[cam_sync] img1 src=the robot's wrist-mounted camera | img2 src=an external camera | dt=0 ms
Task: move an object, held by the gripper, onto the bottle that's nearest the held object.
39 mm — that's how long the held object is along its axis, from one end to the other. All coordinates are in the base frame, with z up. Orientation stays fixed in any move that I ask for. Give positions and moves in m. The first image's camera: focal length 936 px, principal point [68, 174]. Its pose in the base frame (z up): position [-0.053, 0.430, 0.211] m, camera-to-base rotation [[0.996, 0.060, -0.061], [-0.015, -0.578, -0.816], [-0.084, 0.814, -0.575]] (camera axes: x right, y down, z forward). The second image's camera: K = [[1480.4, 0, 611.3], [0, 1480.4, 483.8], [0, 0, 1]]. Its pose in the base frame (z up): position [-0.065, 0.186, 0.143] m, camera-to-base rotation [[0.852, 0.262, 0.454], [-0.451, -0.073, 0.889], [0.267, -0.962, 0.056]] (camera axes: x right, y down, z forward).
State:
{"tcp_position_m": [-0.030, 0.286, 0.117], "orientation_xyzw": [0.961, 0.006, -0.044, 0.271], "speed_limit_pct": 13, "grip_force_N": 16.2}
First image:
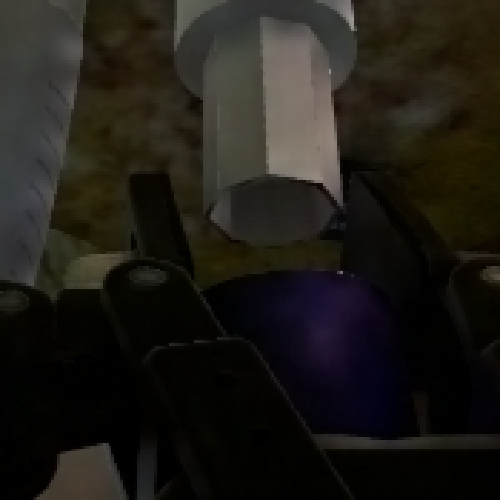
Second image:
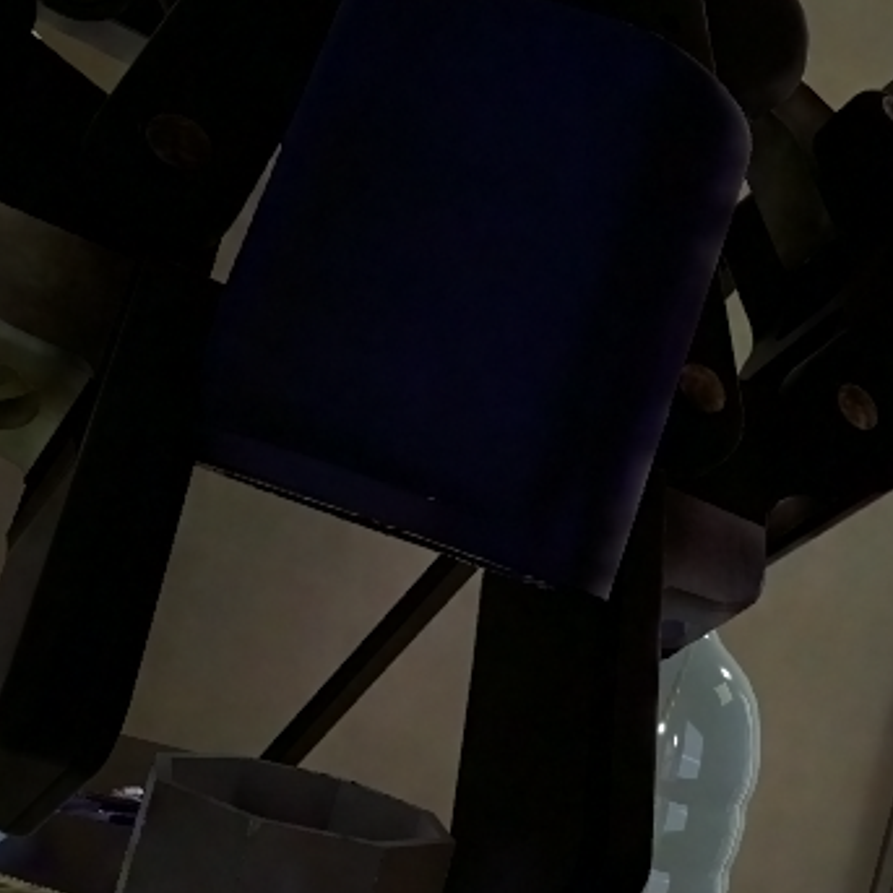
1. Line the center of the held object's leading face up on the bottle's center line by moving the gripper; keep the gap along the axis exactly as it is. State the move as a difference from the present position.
[0.000, 0.000, 0.000]

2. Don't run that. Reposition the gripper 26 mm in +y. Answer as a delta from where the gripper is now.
[0.000, 0.026, 0.000]
